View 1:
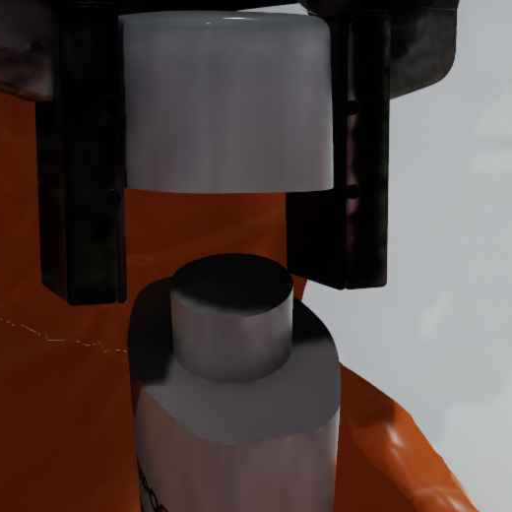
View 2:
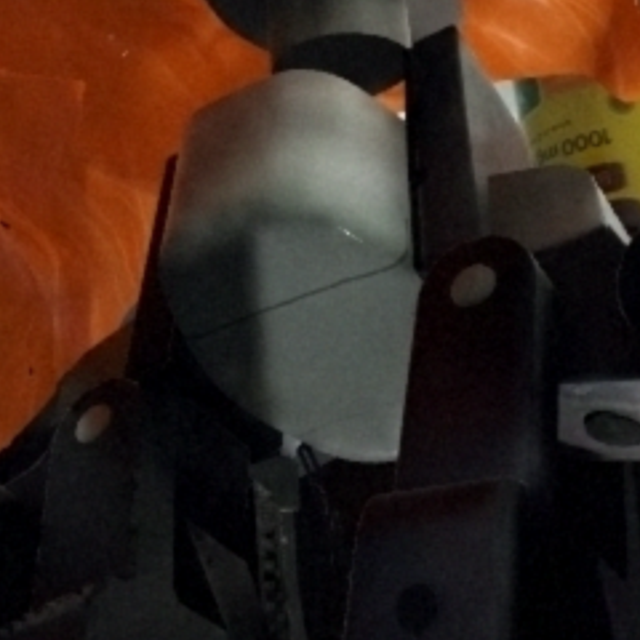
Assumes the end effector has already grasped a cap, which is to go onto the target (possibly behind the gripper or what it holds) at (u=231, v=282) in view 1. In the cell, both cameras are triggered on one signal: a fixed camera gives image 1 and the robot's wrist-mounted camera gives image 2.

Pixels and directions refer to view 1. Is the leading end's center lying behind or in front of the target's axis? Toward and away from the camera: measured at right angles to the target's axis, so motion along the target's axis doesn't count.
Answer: In front
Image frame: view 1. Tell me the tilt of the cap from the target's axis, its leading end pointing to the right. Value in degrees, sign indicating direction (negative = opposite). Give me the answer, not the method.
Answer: 0
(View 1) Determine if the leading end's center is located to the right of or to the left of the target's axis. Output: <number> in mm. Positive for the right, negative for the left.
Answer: -3
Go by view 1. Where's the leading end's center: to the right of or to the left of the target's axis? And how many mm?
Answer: Left, 3 mm
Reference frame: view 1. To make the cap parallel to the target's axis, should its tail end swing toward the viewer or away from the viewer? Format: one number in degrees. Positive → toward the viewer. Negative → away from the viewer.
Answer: 24
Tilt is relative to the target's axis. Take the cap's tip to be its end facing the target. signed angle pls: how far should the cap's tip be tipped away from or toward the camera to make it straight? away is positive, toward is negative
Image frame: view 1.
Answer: +24°
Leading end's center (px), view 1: (211, 183)
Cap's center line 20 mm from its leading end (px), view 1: (208, 33)
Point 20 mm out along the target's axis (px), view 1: (230, 160)
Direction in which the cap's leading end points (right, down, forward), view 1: [0.00, 0.99, 0.16]
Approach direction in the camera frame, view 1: [-0.06, 0.83, 0.55]
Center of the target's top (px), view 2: (342, 71)
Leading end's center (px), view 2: (341, 216)
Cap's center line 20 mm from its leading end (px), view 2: (337, 346)
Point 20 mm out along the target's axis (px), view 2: (358, 218)
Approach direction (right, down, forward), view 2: [-0.11, -0.91, 0.39]
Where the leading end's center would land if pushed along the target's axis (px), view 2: (328, 86)
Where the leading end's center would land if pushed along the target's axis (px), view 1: (213, 294)
